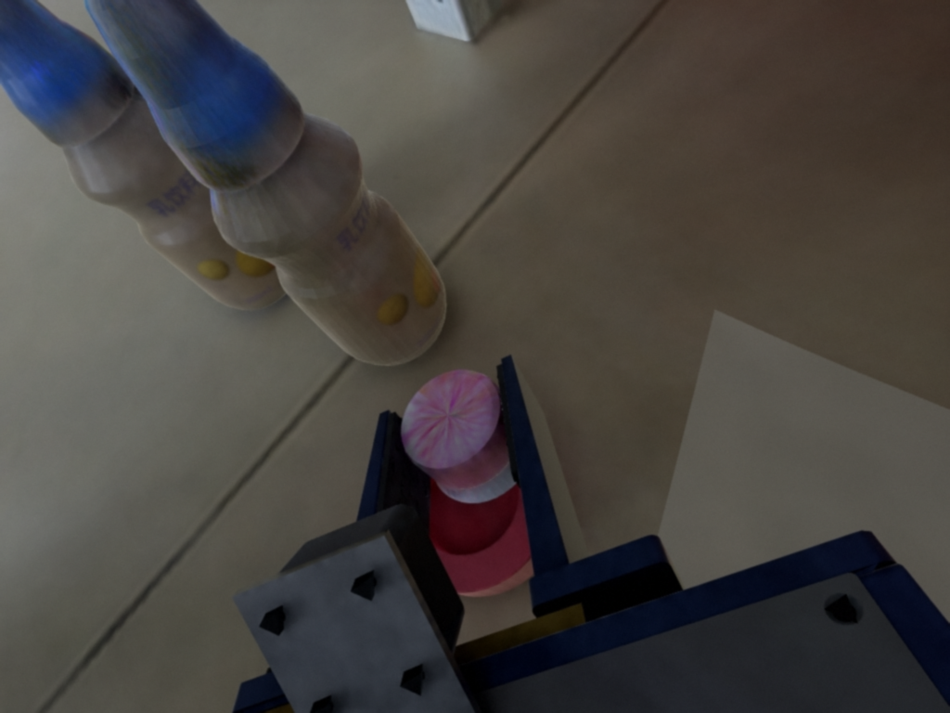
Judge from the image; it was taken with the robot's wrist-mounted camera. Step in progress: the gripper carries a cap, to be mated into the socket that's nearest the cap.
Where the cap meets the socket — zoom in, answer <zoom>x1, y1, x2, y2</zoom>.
<zoom>360, 360, 670, 670</zoom>
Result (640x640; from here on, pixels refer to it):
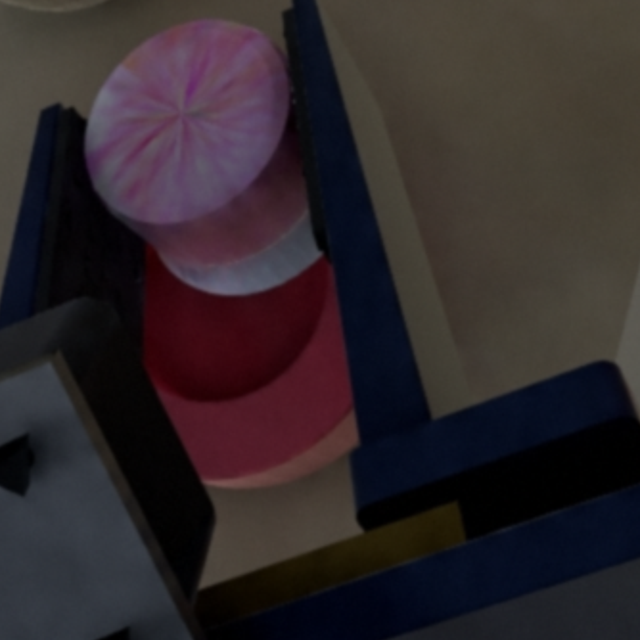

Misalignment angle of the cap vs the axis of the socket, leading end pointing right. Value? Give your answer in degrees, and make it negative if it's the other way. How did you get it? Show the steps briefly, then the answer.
Leading end at x=249, y=182
20 mm back along its center line: x=197, y=129
If it were straight, that would be at x=210, y=144
The difference has a component of 13.4 px left
At about 6.18 px/mm, that's 13.4 / 6.18 = 2.2 mm
Its tail end leans asin(2.2 / 20) = 6° that way, so its leading end points right
Final answer: 6

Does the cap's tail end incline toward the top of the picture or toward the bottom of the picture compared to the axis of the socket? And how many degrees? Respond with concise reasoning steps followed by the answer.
Leading end at x=249, y=182
20 mm back along its center line: x=197, y=129
If it were straight, that would be at x=210, y=144
The difference has a component of 17.9 px toward the top of the picture
At about 6.18 px/mm, that's 17.9 / 6.18 = 2.9 mm
Its tail end leans asin(2.9 / 20) = 8° that way, so its leading end points toward the bottom of the picture
Final answer: Up, 8°

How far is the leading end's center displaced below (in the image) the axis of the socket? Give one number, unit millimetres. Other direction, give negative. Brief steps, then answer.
Leading end at x=249, y=182, socket at x=214, y=279
Gap along the axis ≈ 17.5 mm
Pushed straight in, it lands at x=278, y=210
Its miss has a component of 64.1 px toward the top of the picture
Scale that way ≈ 5.54 px/mm
Offset = 64.1 / 5.54 = 11.6 mm
Final answer: -11.6
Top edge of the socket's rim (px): x=215, y=166
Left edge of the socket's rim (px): x=105, y=287
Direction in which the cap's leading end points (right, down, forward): [0.41, 0.53, 0.75]
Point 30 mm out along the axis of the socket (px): x=152, y=237
